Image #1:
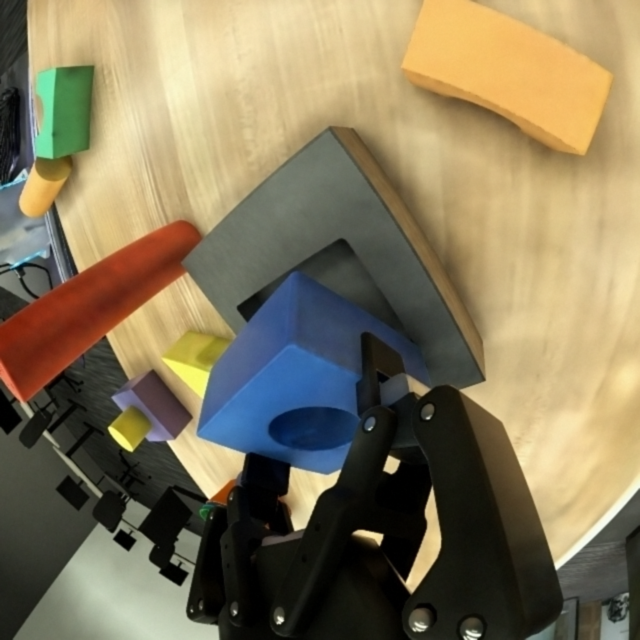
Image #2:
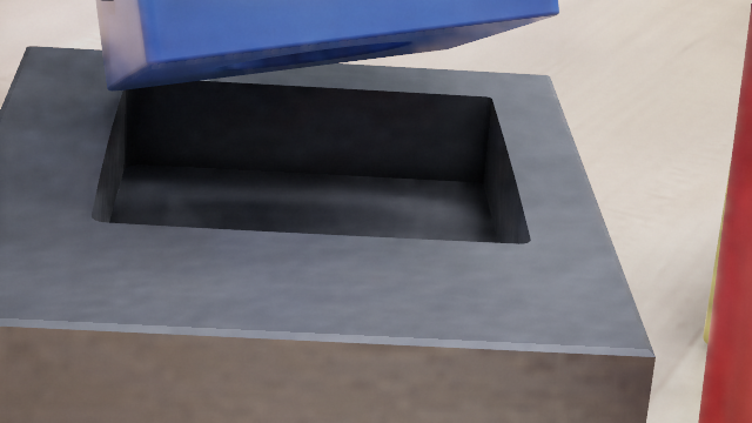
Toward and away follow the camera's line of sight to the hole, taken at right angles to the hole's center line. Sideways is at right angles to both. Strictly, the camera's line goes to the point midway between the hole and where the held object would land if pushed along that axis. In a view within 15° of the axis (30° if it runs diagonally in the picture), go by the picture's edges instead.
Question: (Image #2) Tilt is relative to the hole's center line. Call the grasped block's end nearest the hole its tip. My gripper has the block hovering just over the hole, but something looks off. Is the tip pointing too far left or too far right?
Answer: Too far right.
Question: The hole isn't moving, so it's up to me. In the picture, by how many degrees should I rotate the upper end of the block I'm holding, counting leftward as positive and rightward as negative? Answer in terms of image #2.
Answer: -11.5°
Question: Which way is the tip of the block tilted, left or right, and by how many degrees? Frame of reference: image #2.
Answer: Right, 11.5 degrees
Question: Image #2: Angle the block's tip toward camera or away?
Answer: away
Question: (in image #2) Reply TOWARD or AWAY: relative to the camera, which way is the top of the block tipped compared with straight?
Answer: AWAY
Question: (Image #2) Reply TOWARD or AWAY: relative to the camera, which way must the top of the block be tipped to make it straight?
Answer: TOWARD
